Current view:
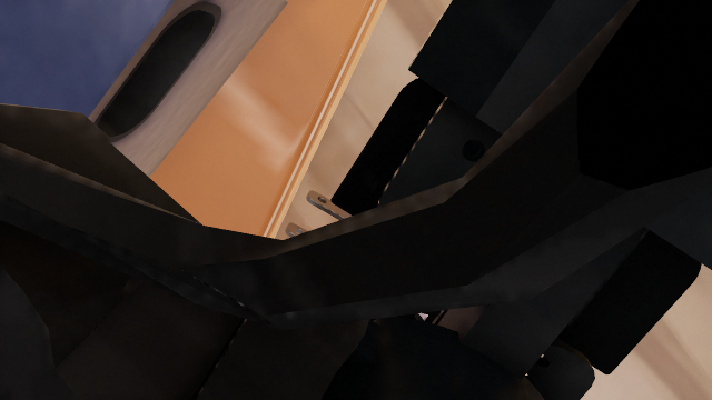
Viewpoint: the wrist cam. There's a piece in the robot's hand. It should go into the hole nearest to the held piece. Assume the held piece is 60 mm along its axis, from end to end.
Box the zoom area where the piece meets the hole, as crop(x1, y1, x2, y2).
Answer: crop(90, 0, 420, 330)
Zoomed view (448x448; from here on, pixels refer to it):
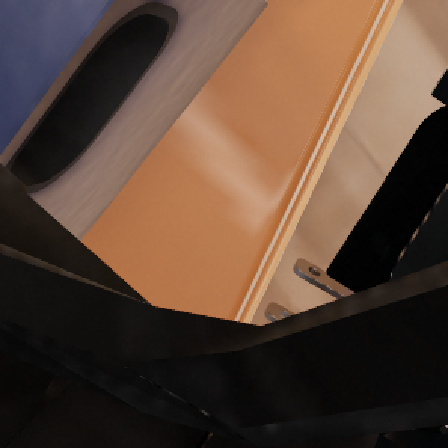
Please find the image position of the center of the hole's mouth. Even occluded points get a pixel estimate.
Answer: [91, 103]
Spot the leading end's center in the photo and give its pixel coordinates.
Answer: [280, 286]
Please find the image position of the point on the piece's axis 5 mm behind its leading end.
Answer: [300, 297]
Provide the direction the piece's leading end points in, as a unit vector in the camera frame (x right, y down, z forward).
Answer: [-0.85, -0.49, -0.20]
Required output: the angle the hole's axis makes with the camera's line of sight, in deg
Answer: 73
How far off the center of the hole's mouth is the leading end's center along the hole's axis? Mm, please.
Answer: 53 mm
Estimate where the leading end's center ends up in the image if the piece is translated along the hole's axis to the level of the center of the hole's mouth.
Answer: [90, 120]
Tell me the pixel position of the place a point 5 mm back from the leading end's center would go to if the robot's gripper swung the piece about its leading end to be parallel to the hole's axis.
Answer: [297, 301]
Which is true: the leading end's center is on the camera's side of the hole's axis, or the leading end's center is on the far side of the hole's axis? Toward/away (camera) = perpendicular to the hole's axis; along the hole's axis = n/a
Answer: far side
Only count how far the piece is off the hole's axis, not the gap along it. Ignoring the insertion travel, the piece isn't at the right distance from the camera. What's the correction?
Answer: Bring it closer to the camera.
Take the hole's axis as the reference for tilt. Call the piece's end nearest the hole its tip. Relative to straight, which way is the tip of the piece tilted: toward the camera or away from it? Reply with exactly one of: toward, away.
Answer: toward
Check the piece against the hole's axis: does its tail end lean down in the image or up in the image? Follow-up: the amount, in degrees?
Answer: 12 degrees up
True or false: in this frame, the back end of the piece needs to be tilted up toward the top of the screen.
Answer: False
